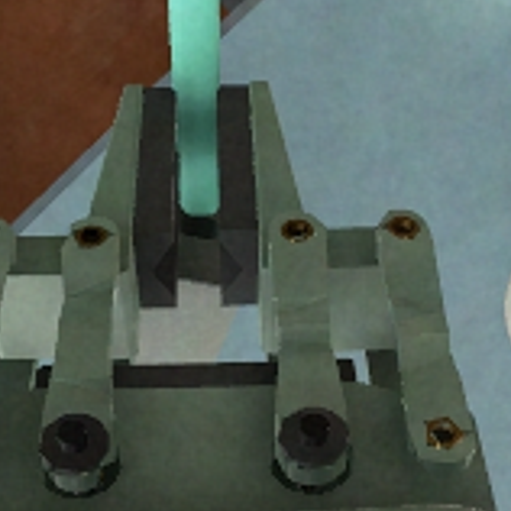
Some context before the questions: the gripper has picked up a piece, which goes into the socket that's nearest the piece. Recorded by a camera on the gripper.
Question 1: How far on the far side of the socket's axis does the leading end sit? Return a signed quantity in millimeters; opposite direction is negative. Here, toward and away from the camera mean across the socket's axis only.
4.5

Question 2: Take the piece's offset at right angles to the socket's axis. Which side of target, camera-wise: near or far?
Far.

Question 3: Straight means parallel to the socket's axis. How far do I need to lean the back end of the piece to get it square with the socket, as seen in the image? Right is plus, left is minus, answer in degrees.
17°

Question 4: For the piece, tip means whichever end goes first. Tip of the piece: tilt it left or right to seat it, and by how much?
Left by 17°

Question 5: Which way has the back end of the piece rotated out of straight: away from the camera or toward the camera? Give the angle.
Toward the camera, 5°

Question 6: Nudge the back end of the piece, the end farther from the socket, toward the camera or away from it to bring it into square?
Away from it

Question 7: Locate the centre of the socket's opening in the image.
(193, 224)

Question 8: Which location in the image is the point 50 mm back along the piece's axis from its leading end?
(195, 40)

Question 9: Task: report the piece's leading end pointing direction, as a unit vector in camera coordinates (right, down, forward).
[-0.01, 0.81, 0.59]

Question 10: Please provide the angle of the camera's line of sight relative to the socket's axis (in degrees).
53 deg

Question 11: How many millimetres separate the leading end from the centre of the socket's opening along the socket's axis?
1.0 mm

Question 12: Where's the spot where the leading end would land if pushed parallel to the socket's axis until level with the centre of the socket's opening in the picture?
(199, 216)

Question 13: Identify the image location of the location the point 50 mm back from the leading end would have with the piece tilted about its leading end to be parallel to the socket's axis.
(262, 45)
